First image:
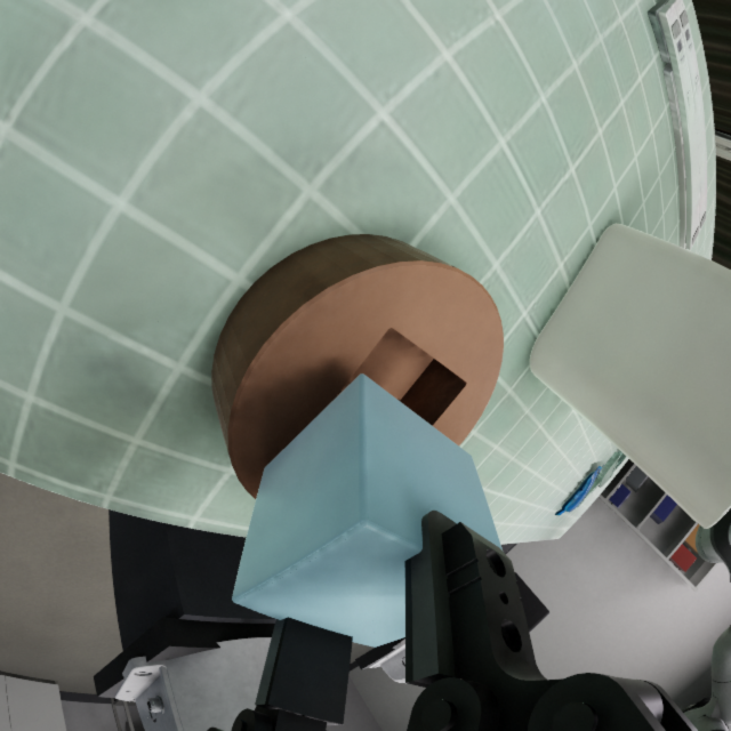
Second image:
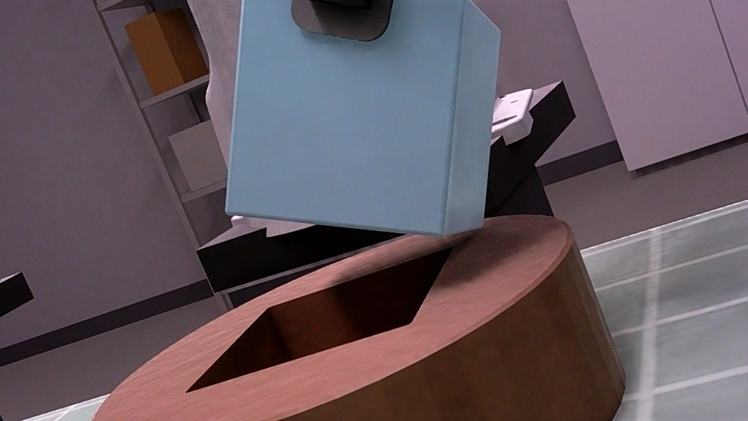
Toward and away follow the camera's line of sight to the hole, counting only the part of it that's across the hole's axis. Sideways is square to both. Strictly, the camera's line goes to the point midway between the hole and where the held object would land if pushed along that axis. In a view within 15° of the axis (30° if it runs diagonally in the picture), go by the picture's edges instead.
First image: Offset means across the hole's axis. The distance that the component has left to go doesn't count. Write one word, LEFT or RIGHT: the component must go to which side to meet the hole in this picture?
RIGHT
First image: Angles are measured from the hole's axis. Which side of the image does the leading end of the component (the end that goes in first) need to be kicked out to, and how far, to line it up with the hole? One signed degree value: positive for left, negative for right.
21°
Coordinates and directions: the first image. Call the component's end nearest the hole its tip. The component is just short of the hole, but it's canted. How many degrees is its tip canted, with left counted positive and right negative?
-21°
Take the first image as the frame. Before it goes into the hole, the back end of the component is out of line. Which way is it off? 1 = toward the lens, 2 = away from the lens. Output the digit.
1
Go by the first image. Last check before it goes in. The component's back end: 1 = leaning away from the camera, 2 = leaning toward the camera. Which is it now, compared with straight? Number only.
2
